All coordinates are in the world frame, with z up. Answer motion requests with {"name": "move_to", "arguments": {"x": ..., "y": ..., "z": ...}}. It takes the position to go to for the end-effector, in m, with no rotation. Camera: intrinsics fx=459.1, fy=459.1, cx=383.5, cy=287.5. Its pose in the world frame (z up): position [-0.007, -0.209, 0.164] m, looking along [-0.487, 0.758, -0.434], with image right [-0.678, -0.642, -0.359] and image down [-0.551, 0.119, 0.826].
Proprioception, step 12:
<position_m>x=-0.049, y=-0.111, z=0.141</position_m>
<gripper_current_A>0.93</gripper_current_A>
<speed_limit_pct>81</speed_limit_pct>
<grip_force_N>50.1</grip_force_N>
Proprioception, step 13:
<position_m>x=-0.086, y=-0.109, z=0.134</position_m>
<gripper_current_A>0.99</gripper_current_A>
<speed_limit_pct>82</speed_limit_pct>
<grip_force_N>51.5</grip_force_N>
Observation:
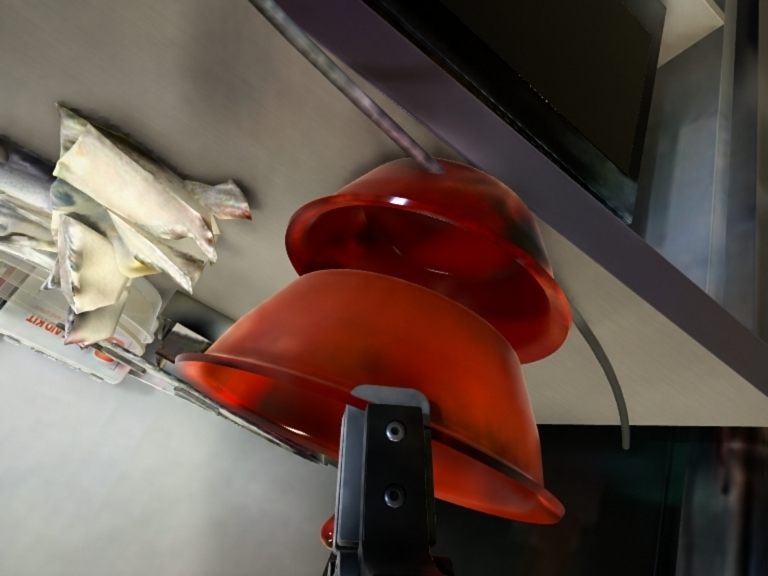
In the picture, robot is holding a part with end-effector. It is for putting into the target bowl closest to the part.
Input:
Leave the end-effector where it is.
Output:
{"name": "move_to", "arguments": {"x": -0.086, "y": -0.109, "z": 0.134}}
